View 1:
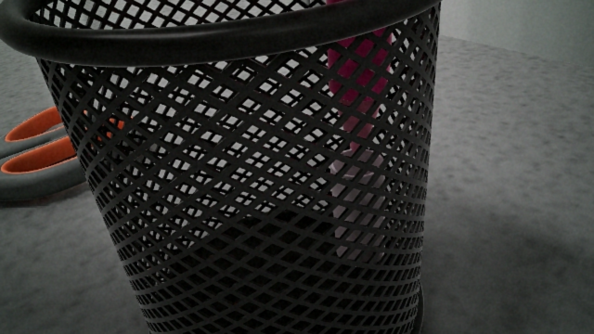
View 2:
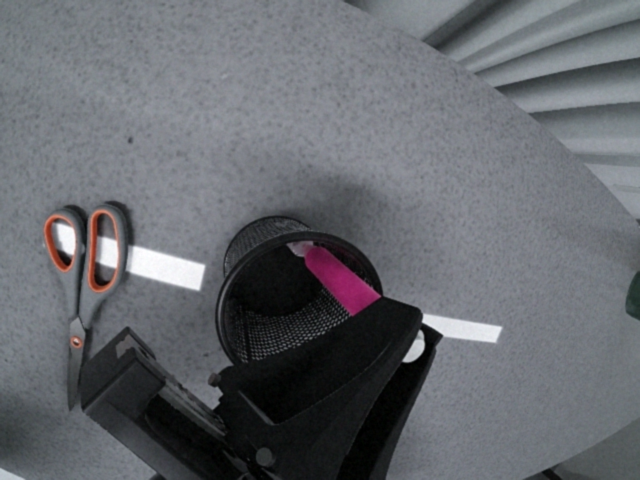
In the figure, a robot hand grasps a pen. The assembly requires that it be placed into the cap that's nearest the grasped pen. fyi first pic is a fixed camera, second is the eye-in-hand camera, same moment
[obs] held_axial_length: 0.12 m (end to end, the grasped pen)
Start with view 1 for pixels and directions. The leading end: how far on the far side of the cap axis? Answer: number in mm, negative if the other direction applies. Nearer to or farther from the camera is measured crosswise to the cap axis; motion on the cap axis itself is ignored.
0

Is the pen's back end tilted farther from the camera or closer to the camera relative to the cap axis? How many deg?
10 degrees closer

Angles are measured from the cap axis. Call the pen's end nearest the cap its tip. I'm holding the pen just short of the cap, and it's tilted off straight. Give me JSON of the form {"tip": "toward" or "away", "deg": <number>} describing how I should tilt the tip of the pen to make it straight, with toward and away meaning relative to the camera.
{"tip": "toward", "deg": 10}

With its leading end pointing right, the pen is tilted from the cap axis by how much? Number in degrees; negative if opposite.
-2

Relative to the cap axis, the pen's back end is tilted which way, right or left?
Right
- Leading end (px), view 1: [357, 150]
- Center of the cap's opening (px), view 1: [357, 162]
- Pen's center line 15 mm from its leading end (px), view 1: [357, 108]
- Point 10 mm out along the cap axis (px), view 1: [356, 132]
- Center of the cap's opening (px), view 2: [302, 245]
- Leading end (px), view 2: [304, 246]
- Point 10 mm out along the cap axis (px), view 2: [306, 248]
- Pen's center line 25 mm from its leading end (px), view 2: [318, 259]
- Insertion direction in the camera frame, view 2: [-0.27, -0.19, 0.94]
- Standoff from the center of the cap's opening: 4 mm
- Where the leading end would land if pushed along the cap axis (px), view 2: [302, 244]
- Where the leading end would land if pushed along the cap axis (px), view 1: [357, 161]

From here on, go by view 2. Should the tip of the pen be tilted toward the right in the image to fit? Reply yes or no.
yes

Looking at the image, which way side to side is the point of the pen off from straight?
Left
